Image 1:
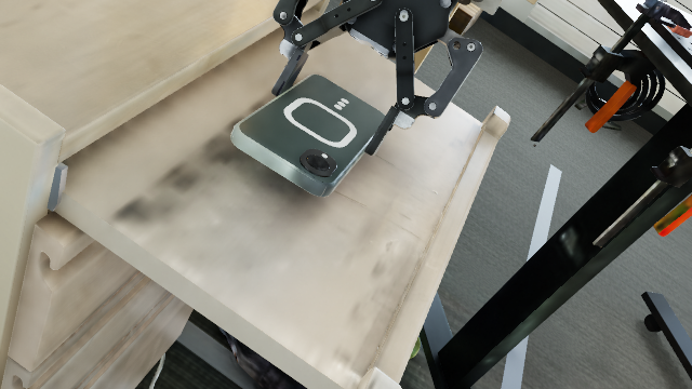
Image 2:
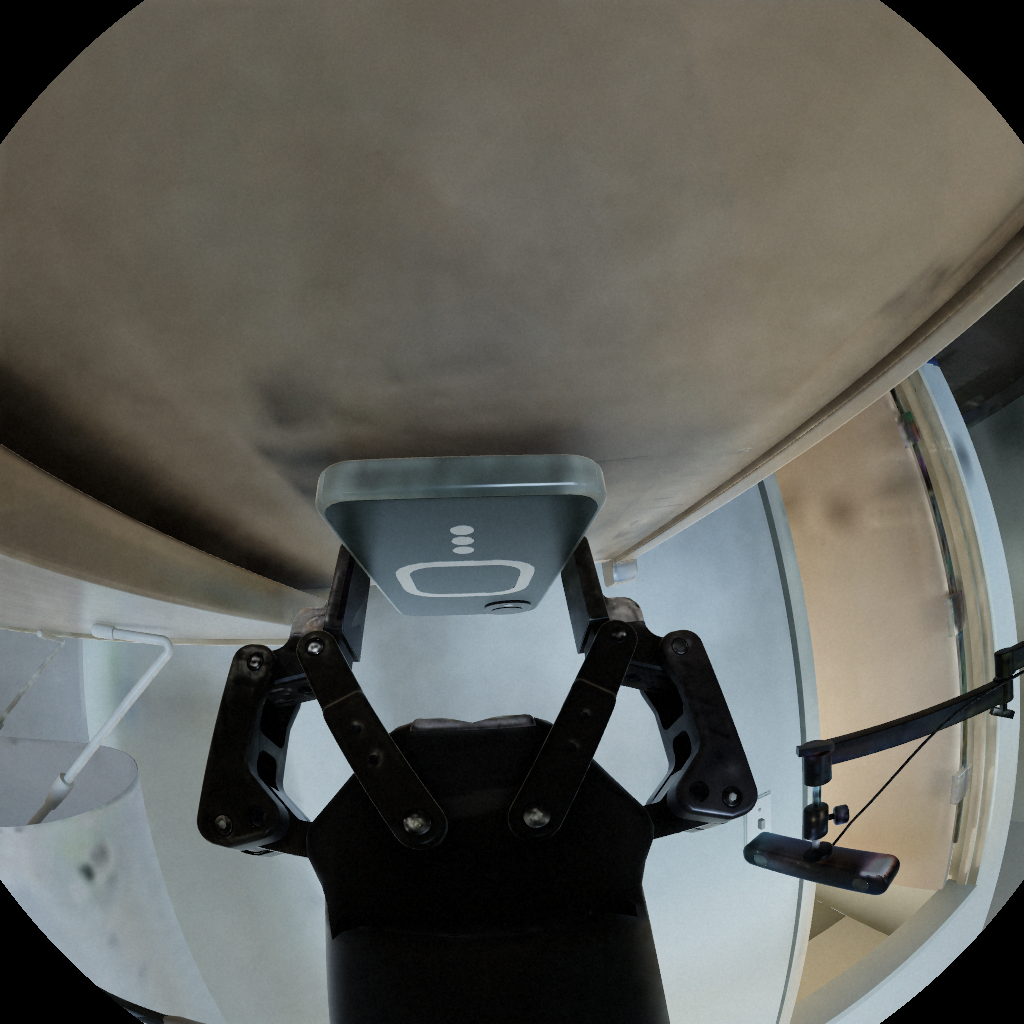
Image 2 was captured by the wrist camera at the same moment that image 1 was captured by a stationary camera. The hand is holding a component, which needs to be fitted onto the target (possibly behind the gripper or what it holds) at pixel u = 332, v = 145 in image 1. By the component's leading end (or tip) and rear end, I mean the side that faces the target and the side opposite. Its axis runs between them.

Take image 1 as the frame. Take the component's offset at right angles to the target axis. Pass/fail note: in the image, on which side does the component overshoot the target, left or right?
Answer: Left
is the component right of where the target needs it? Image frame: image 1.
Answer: no
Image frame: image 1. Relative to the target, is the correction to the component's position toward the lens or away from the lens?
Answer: Away from the lens
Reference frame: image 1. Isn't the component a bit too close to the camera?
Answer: Yes
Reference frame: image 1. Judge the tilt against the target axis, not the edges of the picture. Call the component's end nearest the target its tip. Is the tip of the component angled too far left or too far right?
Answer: Too far right
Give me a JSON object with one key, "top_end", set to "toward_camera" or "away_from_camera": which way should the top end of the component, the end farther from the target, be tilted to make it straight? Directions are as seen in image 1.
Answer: {"top_end": "toward_camera"}
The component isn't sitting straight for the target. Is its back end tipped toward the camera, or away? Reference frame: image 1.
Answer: Away
